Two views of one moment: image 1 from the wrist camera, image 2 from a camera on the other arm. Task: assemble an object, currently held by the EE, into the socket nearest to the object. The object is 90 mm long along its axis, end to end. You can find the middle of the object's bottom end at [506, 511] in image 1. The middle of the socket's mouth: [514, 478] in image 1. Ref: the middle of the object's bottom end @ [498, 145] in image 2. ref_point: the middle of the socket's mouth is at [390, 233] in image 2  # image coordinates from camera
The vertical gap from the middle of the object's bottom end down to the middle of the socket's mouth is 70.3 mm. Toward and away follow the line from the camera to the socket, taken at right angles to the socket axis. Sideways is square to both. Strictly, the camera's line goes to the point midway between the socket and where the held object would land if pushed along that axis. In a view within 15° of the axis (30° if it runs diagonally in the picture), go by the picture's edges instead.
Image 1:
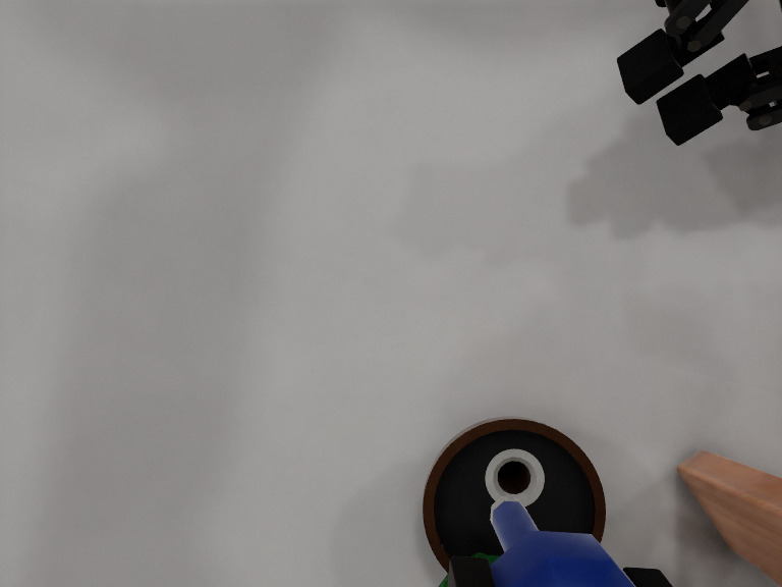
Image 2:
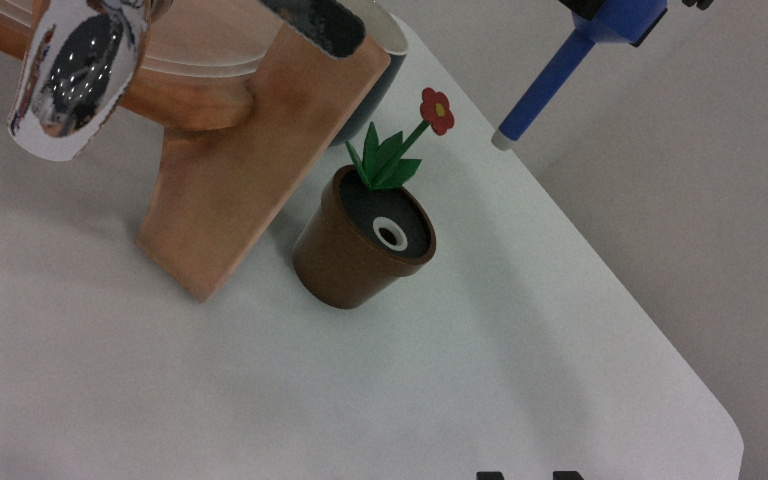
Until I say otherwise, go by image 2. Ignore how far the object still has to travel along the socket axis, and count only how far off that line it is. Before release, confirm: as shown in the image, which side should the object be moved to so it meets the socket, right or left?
Left
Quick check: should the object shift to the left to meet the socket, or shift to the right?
It should shift to the left.
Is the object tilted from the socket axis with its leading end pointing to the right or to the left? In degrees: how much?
7 degrees right
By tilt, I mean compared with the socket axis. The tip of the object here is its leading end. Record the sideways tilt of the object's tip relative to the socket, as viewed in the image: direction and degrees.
Right, 7°
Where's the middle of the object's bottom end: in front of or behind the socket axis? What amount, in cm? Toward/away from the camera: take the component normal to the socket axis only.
0.74 cm behind
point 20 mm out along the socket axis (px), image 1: [520, 488]
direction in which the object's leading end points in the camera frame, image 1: [-0.03, -0.06, 1.00]
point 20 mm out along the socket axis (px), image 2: [414, 209]
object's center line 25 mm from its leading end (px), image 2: [533, 101]
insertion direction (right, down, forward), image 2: [-0.59, 0.60, 0.55]
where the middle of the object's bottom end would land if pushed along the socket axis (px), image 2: [405, 237]
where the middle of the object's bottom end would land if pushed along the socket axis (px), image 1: [488, 472]
